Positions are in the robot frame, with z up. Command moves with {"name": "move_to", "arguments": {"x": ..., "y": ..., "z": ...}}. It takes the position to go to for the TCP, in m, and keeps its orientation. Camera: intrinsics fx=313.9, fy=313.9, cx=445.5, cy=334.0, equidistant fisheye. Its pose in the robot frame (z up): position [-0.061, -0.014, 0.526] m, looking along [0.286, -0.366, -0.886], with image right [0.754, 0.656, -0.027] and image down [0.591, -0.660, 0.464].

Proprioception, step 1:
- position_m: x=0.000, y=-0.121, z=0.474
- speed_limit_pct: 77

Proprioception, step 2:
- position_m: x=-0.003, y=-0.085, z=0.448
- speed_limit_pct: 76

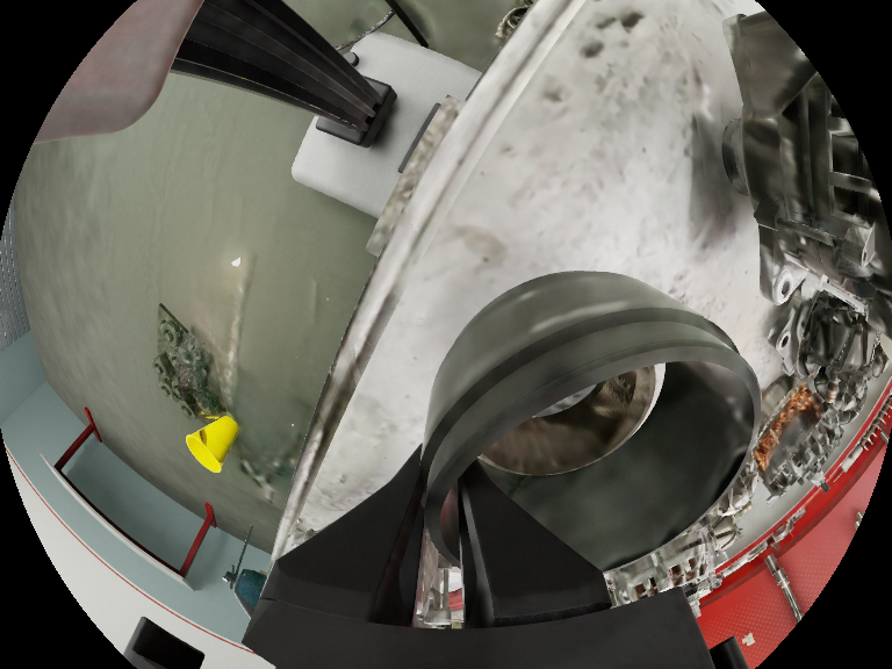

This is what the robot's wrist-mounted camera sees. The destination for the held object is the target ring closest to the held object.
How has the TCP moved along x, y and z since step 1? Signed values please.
x=-0.003, y=0.036, z=-0.026
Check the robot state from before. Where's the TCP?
x=-0.003, y=-0.085, z=0.448
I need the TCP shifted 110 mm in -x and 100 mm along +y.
{"name": "move_to", "arguments": {"x": -0.113, "y": 0.015, "z": 0.448}}
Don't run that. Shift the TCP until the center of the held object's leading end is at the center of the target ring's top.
{"name": "move_to", "arguments": {"x": 0.021, "y": -0.097, "z": 0.434}}
